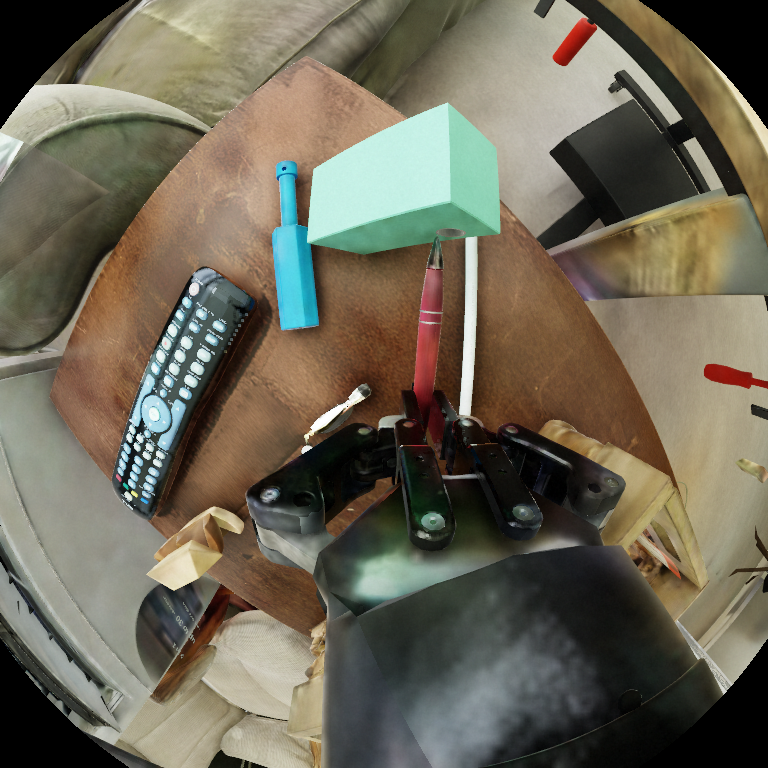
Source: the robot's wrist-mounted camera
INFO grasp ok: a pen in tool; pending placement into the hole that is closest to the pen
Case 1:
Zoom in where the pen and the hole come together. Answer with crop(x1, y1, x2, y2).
crop(390, 200, 490, 300)
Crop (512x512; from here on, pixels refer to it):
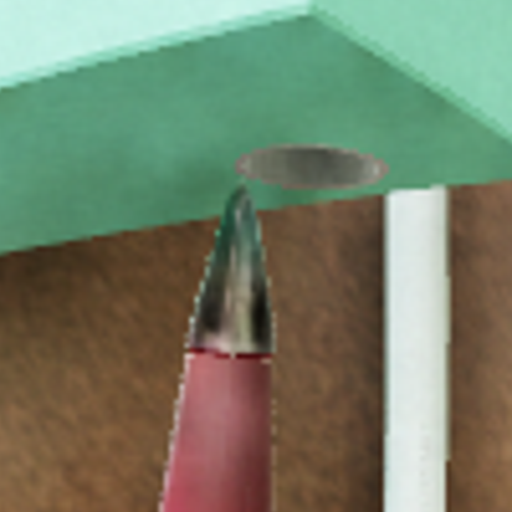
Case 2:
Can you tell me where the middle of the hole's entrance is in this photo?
x=311, y=168
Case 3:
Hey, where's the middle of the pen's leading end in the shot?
x=242, y=178
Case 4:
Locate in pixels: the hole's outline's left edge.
x=243, y=165
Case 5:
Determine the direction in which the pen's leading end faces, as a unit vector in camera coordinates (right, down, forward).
[0.05, -0.92, -0.38]
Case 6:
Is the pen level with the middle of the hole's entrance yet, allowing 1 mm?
Yes
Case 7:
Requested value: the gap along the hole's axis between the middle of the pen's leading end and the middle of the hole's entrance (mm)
0.1 mm
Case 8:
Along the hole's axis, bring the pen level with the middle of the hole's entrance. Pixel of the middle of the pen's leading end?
x=242, y=176
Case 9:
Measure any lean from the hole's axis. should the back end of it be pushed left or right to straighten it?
right
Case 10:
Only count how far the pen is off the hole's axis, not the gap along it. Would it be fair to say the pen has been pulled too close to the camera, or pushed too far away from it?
pushed
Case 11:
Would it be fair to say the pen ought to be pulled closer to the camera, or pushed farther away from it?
pulled
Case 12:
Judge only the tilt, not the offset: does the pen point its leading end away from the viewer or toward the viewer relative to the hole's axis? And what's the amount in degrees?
Toward, 11.5°
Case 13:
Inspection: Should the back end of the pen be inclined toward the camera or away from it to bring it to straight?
The back end should be inclined 11.5° toward the camera.
